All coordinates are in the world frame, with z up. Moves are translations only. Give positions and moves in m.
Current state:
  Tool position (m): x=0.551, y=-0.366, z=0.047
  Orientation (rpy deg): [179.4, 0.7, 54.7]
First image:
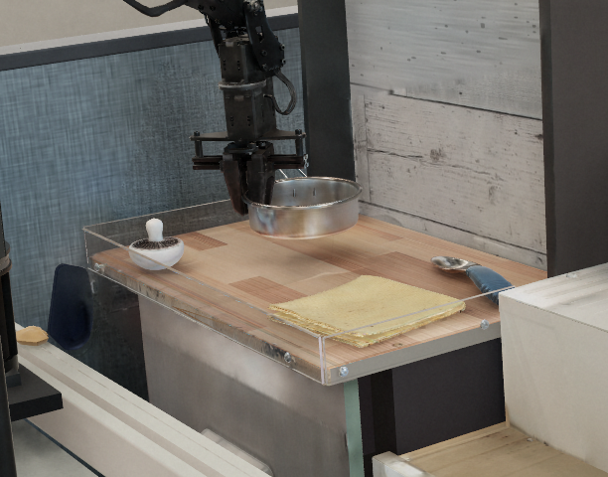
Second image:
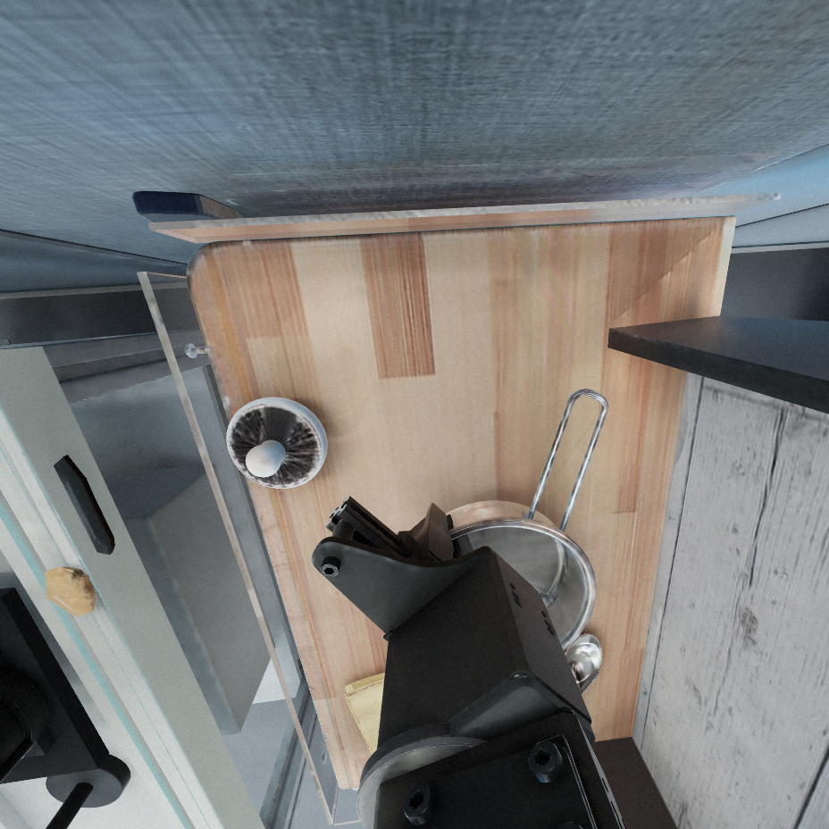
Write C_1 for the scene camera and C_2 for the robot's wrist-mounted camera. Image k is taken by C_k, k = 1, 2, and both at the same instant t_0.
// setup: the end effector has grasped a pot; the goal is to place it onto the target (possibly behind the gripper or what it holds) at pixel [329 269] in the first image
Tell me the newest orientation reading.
[179.4, 0.7, 54.7]
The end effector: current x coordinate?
0.551
